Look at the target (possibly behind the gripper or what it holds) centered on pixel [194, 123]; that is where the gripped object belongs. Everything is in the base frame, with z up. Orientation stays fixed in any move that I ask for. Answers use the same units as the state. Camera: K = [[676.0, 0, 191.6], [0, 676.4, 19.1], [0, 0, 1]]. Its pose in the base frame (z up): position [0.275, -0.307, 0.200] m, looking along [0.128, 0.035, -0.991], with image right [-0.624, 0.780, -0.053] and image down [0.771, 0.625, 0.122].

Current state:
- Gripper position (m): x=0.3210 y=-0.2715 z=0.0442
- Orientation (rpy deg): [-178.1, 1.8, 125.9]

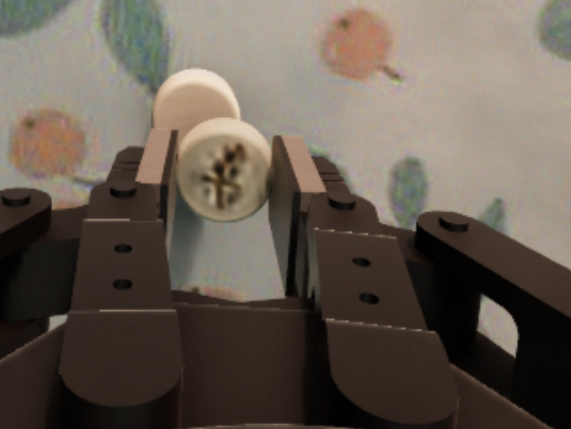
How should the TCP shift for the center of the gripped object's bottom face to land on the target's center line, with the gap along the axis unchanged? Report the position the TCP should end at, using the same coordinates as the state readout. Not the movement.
x=0.3215 y=-0.2814 z=0.0442
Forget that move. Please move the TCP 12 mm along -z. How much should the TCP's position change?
x=0.0000 y=0.0000 z=-0.0120
